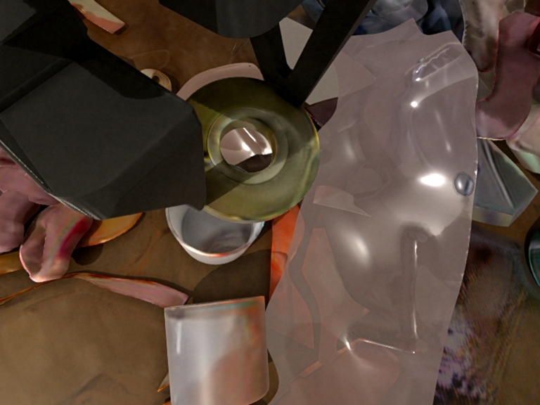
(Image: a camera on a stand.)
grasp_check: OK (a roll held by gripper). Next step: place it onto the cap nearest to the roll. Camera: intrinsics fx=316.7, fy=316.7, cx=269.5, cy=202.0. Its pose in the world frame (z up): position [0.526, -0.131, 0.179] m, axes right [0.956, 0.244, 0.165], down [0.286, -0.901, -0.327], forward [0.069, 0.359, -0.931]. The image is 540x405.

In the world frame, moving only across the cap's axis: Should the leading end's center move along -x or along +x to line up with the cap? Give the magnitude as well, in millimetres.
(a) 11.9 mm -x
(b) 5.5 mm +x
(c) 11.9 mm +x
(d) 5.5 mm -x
d

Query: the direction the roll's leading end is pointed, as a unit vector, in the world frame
[-0.09, 0.10, -0.99]

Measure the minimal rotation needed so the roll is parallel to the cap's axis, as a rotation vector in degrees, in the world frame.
[-6, -5, 0]

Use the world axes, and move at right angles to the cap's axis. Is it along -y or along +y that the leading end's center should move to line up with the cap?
-y

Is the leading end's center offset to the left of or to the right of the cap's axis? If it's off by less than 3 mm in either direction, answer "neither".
Right

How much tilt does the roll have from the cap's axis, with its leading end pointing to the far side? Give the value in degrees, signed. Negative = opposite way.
7

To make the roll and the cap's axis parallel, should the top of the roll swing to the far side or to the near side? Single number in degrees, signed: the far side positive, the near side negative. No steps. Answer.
7

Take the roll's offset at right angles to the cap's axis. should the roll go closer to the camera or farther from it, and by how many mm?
closer to the camera, 18.2 mm

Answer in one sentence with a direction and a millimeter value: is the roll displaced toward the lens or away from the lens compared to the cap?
It is displaced 18.2 mm away from the lens.

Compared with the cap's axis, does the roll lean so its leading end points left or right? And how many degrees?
4° left

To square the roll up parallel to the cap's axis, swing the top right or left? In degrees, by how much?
4° left
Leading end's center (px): x=245, y=153
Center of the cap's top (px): x=217, y=206
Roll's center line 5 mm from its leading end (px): x=247, y=149
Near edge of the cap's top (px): x=210, y=256
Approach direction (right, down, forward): [-0.16, 0.33, 0.93]
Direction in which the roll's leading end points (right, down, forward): [-0.22, 0.20, 0.95]
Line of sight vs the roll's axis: 22°
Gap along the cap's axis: 17.7 mm
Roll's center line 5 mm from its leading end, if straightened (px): x=246, y=147
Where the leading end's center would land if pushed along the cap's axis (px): x=241, y=171
